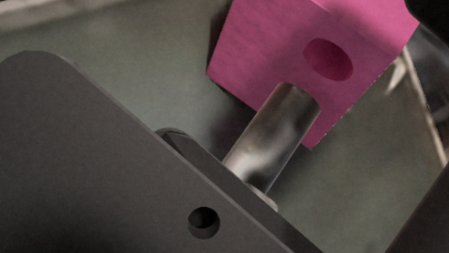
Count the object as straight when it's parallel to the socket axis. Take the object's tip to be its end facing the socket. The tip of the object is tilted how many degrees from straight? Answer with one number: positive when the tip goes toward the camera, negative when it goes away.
+8.8°

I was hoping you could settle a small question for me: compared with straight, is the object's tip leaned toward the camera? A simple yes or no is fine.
Yes
